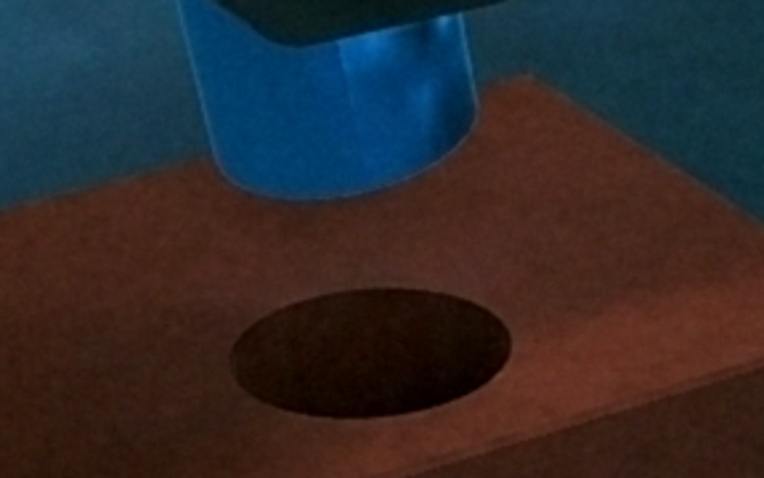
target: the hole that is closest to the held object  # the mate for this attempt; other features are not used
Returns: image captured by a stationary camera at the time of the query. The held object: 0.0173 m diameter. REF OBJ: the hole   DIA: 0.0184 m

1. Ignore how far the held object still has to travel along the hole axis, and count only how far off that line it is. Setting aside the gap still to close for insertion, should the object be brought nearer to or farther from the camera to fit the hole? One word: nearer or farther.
nearer

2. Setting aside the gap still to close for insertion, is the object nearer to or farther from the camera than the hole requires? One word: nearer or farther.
farther

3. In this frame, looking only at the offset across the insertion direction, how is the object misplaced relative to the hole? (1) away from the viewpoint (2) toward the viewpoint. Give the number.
1

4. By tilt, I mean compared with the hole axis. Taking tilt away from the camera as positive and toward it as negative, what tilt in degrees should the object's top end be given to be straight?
+4°

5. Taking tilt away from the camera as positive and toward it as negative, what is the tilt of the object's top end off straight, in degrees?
-4°

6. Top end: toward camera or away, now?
toward

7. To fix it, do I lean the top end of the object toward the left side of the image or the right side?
Right side

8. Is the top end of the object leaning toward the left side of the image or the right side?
Left side

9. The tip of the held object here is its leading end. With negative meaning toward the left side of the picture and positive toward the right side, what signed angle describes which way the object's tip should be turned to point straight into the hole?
-7°
